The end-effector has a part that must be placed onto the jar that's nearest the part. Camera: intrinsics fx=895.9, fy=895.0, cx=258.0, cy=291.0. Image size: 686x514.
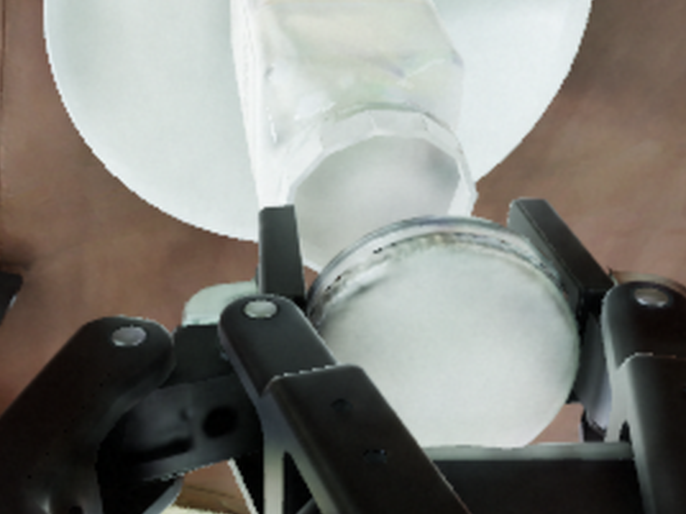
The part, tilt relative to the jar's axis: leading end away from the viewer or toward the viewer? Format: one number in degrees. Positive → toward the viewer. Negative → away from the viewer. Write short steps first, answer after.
If it were straight, the part would be seen about 49° from end-on
It's seen about 34° from end-on
Its back end leans 49 - 34 = 15° toward the viewer, so its leading end points away from the viewer
So: -15

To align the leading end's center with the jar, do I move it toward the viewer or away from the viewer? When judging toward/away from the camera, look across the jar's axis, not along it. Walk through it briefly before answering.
Leading end at (430, 337), jar at (379, 211)
Gap along the axis ≈ 37.4 mm
Pushed straight on, it lands at (383, 197)
Its miss has a component of 11.7 px toward the viewer
Scale that way ≈ 3.93 px/mm
Offset = 11.7 / 3.93 = 3.0 mm
So: away
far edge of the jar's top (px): (400, 277)
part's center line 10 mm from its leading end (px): (441, 372)
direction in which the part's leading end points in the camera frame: [-0.01, -0.48, 0.88]
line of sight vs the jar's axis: 41°
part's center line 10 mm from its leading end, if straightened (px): (445, 384)
